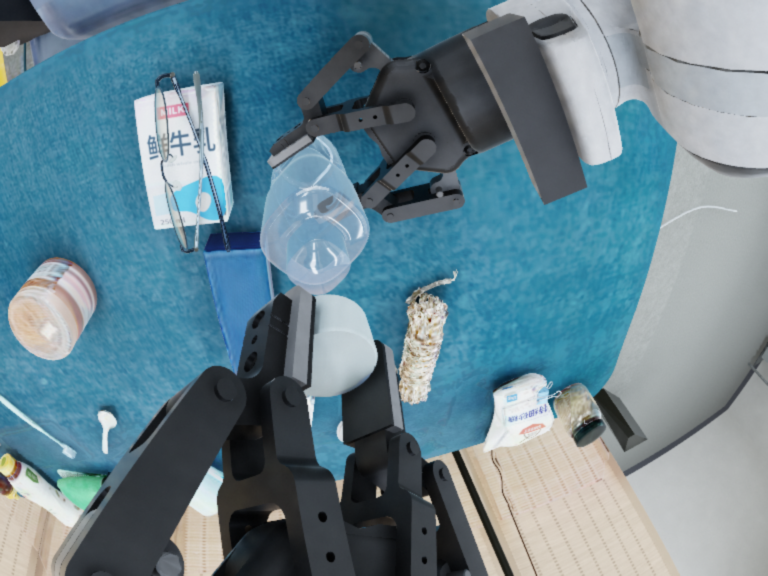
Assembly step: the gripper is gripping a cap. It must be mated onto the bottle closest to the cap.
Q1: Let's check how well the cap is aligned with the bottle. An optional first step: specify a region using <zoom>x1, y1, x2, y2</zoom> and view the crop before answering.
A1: <zoom>240, 220, 420, 400</zoom>
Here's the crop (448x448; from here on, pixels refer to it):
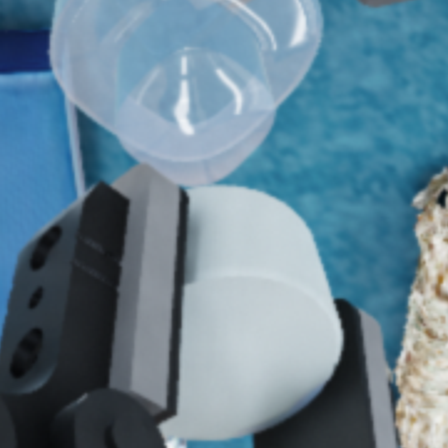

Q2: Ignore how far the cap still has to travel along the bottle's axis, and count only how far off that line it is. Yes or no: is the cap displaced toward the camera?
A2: No

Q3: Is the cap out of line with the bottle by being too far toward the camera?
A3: No

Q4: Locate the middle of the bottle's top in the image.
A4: [195, 120]

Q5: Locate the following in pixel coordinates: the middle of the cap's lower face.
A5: [208, 278]

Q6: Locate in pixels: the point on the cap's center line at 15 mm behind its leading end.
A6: [221, 348]

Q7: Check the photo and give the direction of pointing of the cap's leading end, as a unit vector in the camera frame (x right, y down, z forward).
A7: [-0.24, -0.57, 0.79]

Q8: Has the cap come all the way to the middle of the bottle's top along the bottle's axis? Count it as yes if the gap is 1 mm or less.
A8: No

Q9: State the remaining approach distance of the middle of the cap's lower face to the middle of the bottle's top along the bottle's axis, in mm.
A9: 33.4 mm

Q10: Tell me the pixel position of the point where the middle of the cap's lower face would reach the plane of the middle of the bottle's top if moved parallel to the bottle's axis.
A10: [190, 157]

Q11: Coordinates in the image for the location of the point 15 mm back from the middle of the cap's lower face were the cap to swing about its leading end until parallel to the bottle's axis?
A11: [219, 347]
